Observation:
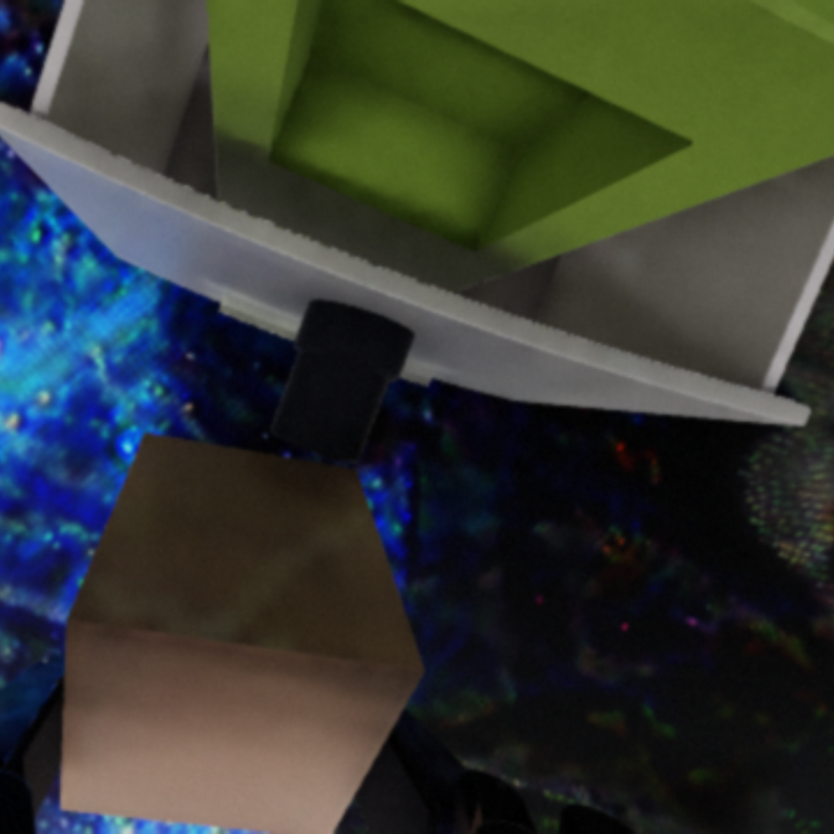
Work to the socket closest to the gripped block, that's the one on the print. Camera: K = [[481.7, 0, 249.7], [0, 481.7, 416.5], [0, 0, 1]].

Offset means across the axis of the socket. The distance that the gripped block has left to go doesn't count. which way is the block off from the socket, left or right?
left
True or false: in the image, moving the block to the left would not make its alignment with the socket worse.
False
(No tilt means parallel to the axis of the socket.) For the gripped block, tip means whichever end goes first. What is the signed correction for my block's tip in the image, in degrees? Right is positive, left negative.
5.7°
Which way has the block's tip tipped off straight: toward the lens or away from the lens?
Toward the lens, by 24.2°.
